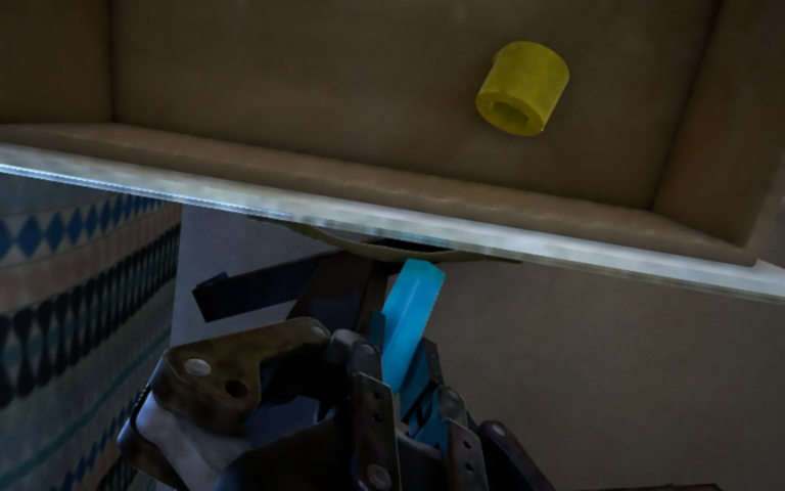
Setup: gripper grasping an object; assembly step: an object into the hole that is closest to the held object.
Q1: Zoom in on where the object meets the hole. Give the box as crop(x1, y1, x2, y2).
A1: crop(230, 50, 630, 450)
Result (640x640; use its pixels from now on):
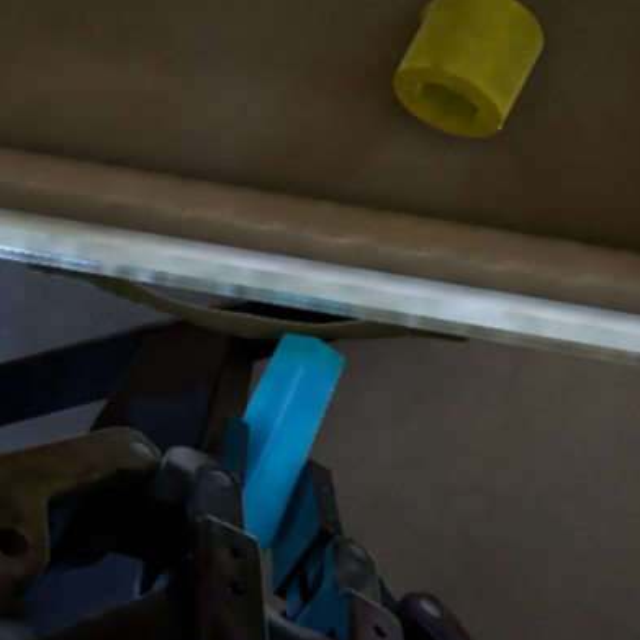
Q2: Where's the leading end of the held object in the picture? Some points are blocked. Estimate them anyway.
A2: (313, 350)
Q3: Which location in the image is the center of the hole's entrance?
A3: (445, 103)
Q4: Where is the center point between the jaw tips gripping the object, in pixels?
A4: (261, 468)
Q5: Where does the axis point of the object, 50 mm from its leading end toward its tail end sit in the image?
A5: (248, 501)
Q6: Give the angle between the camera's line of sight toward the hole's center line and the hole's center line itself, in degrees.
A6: 63 degrees
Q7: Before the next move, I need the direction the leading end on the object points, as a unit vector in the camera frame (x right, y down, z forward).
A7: [0.39, -0.80, 0.46]
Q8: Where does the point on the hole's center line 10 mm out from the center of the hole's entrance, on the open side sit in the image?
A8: (431, 130)
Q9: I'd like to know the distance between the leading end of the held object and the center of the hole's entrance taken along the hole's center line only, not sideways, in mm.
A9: 91.3 mm
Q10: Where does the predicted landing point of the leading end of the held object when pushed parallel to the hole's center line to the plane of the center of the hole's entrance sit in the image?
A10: (447, 100)
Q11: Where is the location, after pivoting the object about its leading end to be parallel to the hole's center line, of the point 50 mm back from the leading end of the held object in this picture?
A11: (235, 497)
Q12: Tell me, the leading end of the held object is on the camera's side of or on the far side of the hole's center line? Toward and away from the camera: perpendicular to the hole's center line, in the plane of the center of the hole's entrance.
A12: camera's side
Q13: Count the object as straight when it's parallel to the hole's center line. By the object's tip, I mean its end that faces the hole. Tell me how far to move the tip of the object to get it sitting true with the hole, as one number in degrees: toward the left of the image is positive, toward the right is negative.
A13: -4°
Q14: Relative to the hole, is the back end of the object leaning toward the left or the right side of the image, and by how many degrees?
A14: Toward the right side, 4 degrees
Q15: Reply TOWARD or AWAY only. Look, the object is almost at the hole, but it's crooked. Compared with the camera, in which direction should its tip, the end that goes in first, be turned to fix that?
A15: TOWARD
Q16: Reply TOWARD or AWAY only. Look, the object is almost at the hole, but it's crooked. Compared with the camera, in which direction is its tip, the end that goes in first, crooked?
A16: AWAY
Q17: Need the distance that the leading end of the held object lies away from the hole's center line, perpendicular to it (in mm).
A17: 2.6 mm
